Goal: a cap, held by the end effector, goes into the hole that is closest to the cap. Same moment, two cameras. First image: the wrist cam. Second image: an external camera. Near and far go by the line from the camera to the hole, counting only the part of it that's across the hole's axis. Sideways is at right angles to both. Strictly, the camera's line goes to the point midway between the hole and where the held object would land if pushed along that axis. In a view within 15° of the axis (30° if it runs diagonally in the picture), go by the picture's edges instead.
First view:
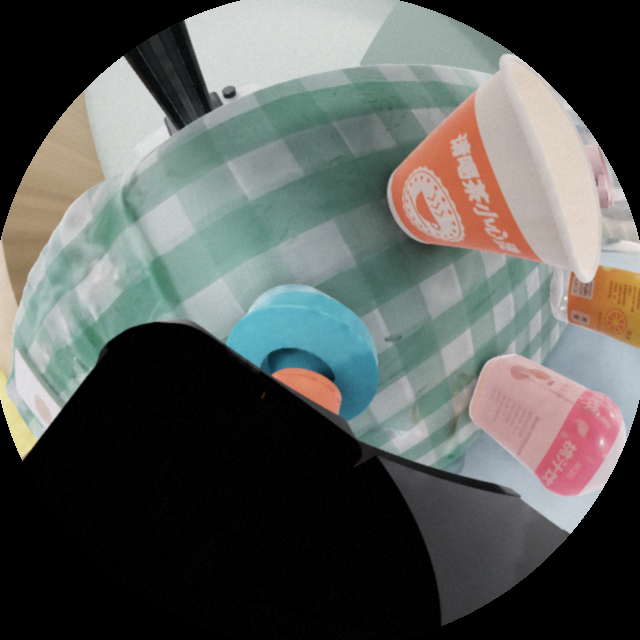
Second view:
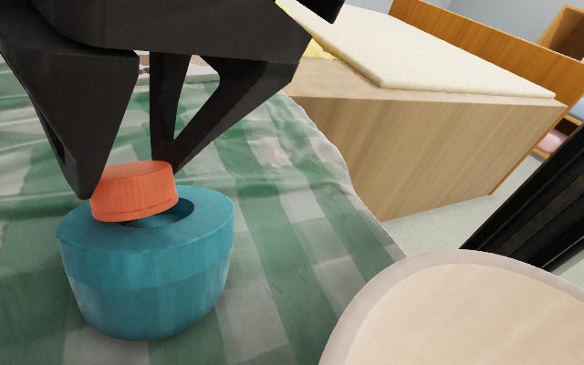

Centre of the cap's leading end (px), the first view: (303, 395)
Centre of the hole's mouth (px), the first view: (296, 380)
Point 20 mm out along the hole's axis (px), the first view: (283, 414)
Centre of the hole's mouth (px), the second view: (154, 210)
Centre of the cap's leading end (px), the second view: (137, 205)
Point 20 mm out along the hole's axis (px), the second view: (150, 167)
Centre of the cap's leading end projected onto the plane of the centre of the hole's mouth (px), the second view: (138, 213)
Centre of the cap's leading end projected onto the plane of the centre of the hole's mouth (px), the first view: (305, 389)

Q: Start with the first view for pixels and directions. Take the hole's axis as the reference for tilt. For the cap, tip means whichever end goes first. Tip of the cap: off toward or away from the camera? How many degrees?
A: Toward, 6°

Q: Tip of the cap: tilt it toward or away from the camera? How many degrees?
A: Away, 6°

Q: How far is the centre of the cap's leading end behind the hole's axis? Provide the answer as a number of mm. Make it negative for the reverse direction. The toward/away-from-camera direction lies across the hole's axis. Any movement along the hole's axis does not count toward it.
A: 4

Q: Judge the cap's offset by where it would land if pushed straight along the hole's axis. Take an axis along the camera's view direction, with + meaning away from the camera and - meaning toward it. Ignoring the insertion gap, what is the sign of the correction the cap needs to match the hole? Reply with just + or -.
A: -

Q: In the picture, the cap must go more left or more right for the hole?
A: More left

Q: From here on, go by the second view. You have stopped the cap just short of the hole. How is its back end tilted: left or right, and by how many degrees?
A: Left, 4°

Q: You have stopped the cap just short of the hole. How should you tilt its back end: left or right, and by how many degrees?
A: Right, 4°
